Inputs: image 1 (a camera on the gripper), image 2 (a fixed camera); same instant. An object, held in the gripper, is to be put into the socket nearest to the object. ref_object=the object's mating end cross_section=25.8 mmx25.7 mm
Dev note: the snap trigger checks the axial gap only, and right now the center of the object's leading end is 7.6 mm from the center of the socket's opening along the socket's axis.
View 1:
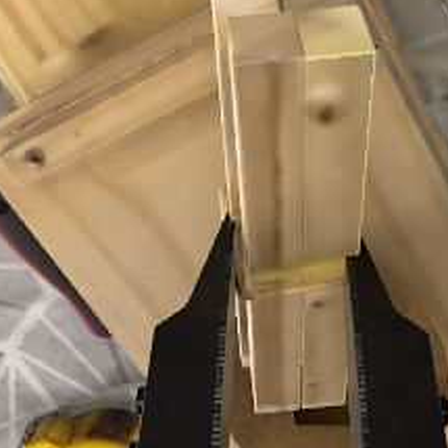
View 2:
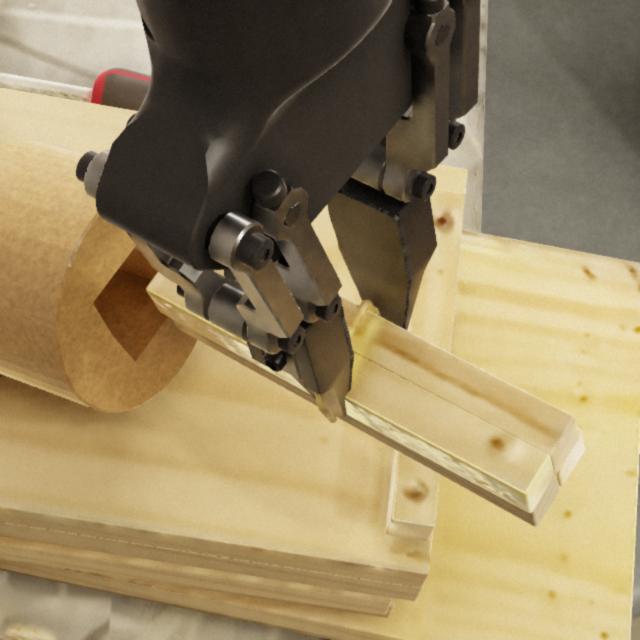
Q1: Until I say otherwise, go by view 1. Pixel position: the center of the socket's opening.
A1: [330, 373]
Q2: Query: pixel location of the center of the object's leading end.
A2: [289, 364]
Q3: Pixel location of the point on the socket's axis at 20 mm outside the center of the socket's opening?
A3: [327, 348]
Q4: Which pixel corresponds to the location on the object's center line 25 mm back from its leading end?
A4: [289, 312]
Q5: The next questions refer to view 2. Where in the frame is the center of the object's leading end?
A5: [185, 272]
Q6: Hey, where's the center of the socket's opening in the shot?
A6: [141, 296]
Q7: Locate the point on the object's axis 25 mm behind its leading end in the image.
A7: [261, 313]
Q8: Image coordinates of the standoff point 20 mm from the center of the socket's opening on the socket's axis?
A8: [200, 315]
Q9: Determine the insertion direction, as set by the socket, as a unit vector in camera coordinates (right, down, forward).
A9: [-0.82, -0.25, 0.52]
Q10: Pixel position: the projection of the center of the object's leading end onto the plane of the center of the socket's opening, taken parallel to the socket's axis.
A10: [163, 265]
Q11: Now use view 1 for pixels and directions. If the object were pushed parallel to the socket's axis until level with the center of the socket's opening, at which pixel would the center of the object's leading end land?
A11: [291, 374]
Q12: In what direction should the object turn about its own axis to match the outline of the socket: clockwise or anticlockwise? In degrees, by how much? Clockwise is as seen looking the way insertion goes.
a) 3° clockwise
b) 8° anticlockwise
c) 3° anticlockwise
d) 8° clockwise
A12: d
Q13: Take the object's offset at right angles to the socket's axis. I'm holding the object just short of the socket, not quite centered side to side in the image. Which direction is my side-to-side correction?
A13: Rightward.
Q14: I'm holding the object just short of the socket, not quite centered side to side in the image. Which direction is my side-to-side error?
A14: Leftward.
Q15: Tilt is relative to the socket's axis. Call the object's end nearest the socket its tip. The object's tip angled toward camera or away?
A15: toward
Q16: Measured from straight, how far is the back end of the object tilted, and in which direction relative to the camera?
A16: 10°, away from the camera
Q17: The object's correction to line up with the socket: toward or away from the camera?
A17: Toward
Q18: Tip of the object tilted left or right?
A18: Left
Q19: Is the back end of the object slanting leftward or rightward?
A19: It slants rightward.
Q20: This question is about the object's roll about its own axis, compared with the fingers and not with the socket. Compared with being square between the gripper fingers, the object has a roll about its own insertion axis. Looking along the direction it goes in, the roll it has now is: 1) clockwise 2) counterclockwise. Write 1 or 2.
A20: 2
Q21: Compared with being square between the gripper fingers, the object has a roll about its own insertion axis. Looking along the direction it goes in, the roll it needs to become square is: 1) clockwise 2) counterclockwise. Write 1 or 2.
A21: 1
